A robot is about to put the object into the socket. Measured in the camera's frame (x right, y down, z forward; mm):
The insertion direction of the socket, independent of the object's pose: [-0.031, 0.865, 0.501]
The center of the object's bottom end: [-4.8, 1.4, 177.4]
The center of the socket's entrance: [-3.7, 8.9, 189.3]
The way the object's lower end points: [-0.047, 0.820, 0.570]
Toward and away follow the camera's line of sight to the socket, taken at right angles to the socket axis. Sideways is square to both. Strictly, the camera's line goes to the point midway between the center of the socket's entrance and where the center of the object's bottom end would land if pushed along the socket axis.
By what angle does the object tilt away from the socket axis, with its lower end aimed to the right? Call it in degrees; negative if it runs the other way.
-1

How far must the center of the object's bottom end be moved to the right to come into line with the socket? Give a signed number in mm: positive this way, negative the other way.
1.5

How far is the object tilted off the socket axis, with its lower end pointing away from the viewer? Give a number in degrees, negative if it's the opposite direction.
5

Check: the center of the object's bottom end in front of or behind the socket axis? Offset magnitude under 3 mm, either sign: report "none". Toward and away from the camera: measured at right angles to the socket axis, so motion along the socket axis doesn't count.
in front
